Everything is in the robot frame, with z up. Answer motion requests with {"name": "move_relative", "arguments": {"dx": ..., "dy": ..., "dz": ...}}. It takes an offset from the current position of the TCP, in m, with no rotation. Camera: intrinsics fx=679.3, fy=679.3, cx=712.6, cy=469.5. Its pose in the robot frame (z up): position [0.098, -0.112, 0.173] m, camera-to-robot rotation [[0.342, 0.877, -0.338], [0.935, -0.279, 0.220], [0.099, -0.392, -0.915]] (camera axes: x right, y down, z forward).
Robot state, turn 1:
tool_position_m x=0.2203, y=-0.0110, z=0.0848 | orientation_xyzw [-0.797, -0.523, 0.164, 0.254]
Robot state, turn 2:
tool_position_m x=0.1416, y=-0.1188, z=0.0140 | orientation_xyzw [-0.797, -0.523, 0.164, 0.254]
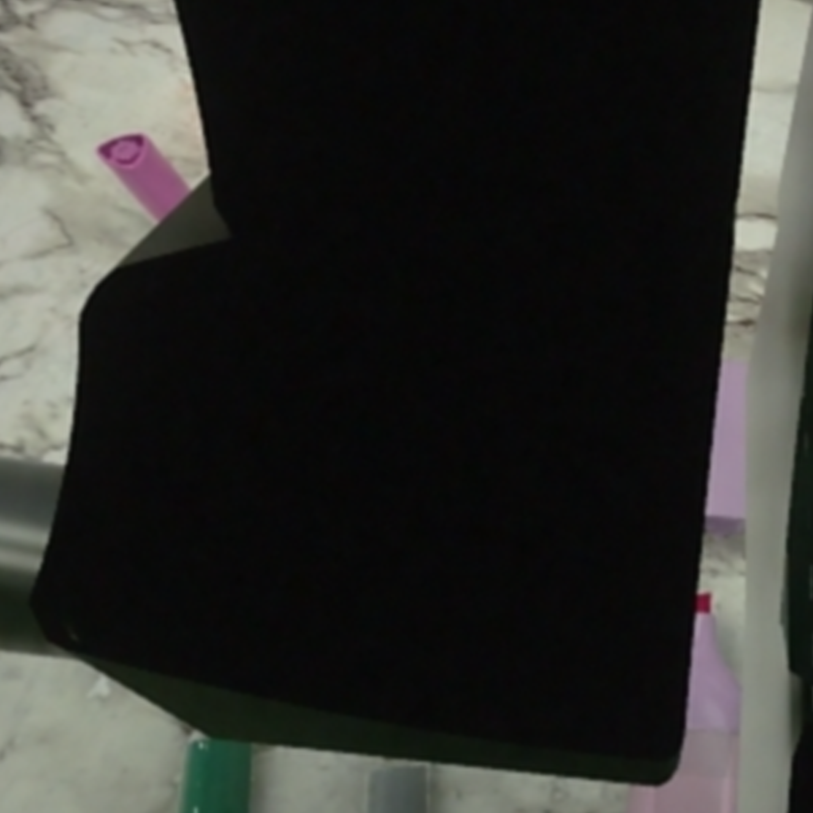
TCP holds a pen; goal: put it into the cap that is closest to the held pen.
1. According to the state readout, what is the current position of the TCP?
x=0.1416, y=-0.1188, z=0.0140
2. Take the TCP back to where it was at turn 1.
{"name": "move_relative", "arguments": {"dx": 0.0787, "dy": 0.1078, "dz": 0.0708}}
